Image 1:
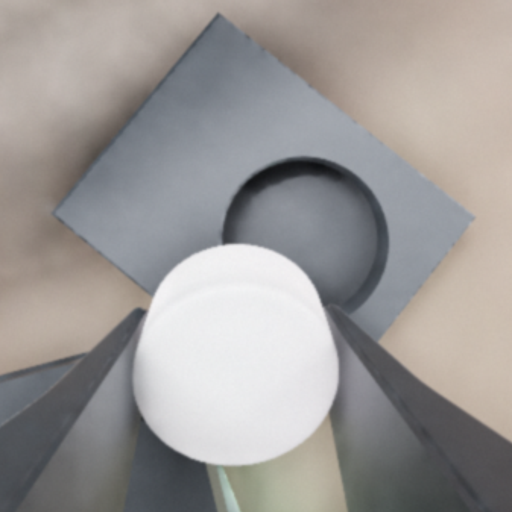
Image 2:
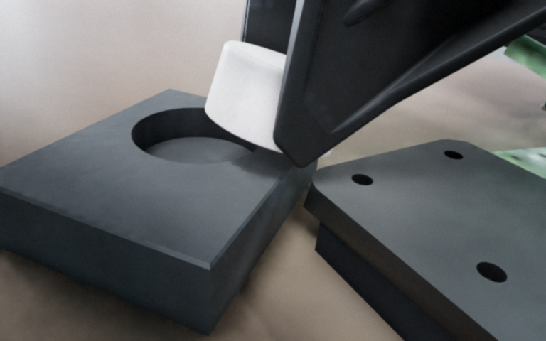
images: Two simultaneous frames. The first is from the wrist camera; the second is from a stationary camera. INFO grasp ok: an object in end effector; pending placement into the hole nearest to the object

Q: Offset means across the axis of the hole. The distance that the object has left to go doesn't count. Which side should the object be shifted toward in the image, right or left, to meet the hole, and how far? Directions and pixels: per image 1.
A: Right, 15.8 mm
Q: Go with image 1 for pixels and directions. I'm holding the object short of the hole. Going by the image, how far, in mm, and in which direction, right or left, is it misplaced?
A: 15.8 mm, left
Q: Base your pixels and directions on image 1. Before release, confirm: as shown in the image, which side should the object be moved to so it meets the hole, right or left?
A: Right
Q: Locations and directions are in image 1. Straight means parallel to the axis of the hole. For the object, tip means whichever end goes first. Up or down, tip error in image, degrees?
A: Up 16°
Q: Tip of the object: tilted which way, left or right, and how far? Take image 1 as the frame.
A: 3° to the left
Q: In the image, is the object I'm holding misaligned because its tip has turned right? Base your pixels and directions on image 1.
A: No
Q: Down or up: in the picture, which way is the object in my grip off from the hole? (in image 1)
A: down
